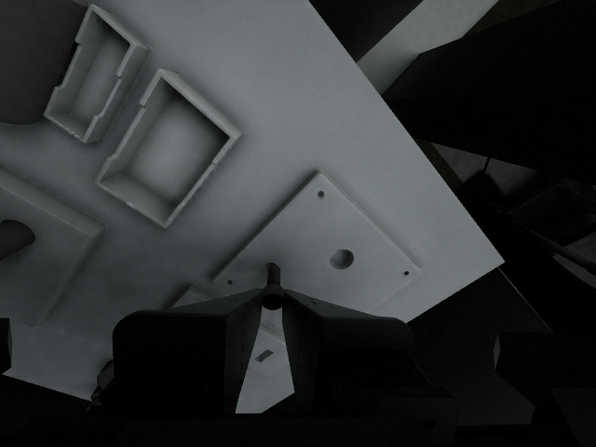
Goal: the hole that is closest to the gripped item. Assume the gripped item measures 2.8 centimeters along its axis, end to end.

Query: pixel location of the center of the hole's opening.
(270, 267)

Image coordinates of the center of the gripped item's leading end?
(274, 270)

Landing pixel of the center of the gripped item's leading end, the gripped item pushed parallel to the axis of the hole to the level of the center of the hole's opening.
(274, 265)

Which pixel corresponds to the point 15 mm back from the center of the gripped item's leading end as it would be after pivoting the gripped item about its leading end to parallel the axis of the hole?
(273, 286)

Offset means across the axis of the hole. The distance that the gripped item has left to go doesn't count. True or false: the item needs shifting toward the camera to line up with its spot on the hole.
False

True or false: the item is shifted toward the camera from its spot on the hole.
True

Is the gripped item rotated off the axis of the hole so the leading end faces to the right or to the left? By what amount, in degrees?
1° left

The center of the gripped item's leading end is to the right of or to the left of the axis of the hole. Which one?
right

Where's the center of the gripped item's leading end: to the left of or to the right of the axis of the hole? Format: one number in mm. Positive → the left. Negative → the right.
-2.6

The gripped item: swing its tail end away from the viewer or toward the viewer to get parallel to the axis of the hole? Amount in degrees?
1° away

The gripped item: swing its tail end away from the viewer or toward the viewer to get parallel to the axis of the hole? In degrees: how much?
1° away
